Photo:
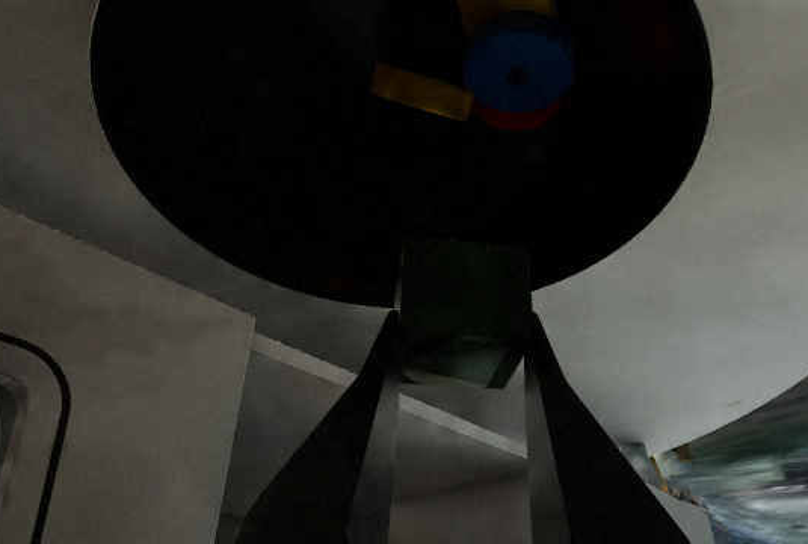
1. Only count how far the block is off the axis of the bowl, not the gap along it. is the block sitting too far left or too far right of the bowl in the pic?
too far right

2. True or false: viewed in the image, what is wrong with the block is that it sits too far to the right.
True

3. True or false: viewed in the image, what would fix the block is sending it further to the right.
False

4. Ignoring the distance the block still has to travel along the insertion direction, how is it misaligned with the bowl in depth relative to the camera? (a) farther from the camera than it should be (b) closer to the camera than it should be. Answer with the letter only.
a

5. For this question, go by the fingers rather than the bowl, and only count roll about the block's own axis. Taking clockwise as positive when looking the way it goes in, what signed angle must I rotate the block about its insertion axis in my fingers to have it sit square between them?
-10°
